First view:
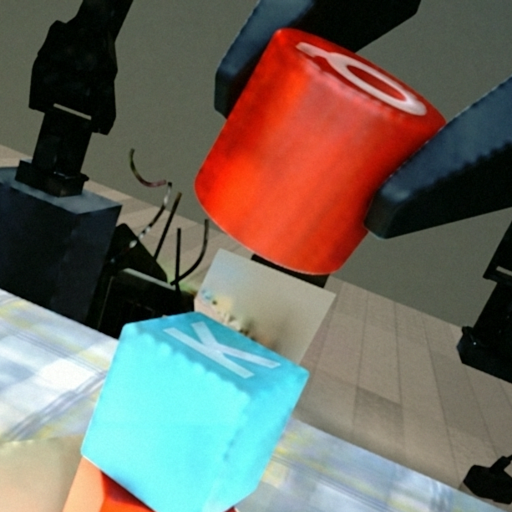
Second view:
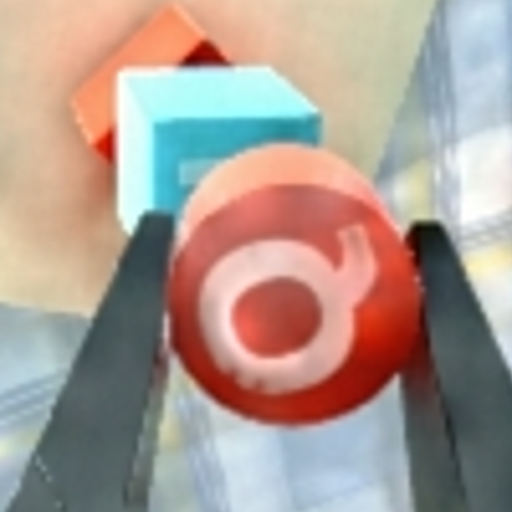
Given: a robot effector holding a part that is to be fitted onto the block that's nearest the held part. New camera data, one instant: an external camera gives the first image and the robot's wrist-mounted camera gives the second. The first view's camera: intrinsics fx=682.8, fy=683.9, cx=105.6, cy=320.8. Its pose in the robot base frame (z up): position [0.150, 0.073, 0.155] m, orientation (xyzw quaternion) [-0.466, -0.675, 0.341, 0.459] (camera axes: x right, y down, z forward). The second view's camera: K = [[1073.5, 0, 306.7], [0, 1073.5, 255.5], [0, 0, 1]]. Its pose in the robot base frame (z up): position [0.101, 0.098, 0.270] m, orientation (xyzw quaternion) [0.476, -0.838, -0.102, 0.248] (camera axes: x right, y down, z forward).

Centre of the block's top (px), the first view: [220, 348]
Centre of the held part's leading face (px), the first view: [268, 220]
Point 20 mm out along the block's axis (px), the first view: [258, 254]
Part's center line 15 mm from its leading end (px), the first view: [315, 149]
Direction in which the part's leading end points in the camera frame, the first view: [-0.39, 0.71, 0.58]
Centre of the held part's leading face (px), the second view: [283, 249]
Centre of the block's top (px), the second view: [236, 201]
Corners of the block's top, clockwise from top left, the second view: [150, 118], [325, 112], [313, 274], [148, 287]
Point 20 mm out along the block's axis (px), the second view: [271, 249]
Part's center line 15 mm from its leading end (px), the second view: [289, 278]
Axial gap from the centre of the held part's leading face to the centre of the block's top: 26.9 mm
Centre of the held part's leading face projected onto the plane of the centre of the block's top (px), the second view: [234, 183]
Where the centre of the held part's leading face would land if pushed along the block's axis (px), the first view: [214, 351]

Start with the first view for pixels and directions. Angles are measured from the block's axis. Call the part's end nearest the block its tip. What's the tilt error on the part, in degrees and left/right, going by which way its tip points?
10° left

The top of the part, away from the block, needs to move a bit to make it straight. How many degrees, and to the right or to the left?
10° to the left

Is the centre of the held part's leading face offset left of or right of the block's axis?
Left

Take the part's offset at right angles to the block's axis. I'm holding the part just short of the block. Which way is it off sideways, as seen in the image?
Left.

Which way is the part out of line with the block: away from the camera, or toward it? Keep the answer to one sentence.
It is out of line toward the camera.

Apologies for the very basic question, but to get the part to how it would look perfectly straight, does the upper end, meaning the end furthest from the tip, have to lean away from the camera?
Yes

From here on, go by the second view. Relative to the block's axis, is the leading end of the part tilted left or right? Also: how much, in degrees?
14° right
